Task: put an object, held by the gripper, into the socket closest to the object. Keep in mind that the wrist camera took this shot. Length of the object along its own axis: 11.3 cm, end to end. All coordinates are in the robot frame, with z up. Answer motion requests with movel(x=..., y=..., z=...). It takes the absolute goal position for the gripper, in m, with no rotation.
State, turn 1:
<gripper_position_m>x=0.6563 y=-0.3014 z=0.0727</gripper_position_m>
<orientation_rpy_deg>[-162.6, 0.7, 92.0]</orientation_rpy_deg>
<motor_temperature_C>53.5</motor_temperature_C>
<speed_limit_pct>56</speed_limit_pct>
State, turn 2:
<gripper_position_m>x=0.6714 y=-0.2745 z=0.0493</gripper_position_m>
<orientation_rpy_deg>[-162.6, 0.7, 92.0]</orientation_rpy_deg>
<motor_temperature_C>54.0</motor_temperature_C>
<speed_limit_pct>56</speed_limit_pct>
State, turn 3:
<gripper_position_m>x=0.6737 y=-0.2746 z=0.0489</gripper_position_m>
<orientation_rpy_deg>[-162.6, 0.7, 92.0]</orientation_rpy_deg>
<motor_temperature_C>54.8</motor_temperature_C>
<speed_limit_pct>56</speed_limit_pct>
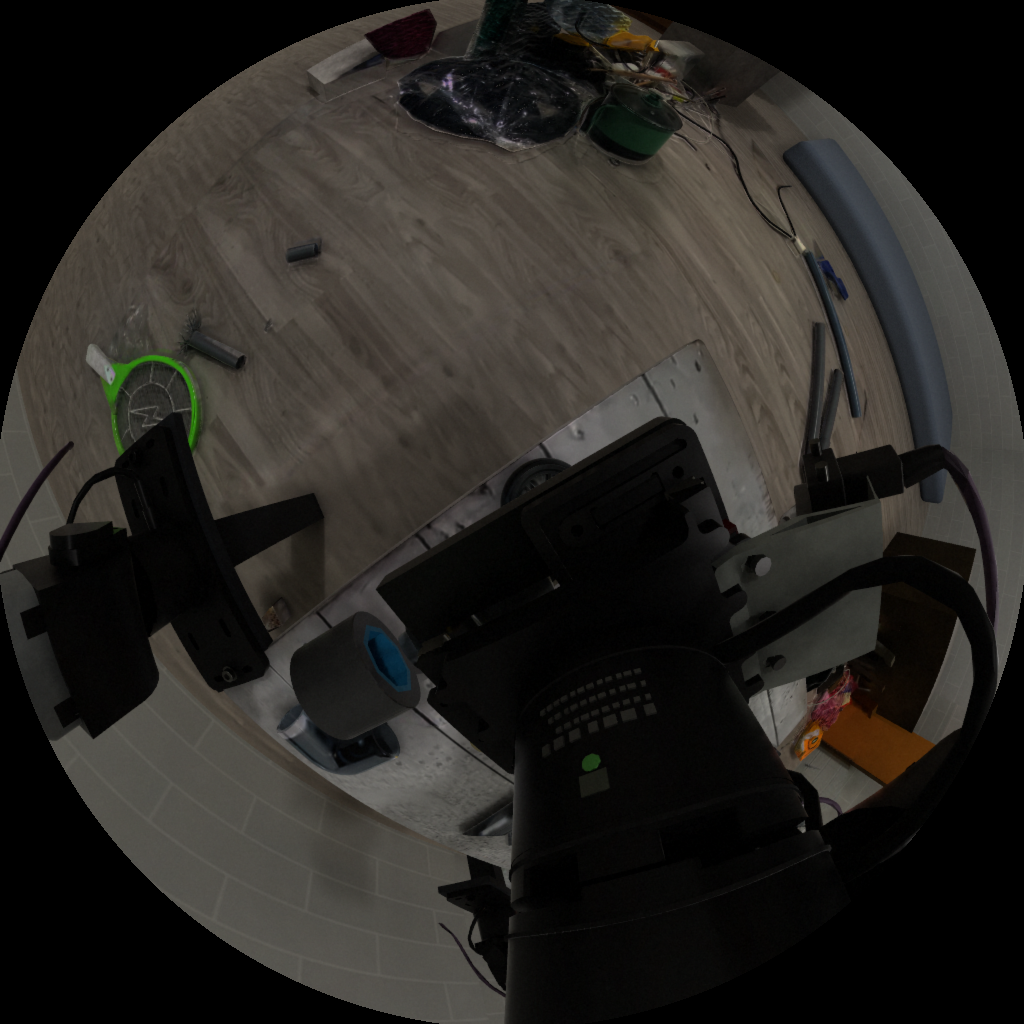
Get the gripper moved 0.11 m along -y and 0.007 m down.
movel(x=0.6737, y=-0.3846, z=0.0419)

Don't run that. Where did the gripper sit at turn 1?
x=0.6563 y=-0.3014 z=0.0727

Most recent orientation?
[-162.6, 0.7, 92.0]

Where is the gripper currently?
x=0.6737 y=-0.2746 z=0.0489
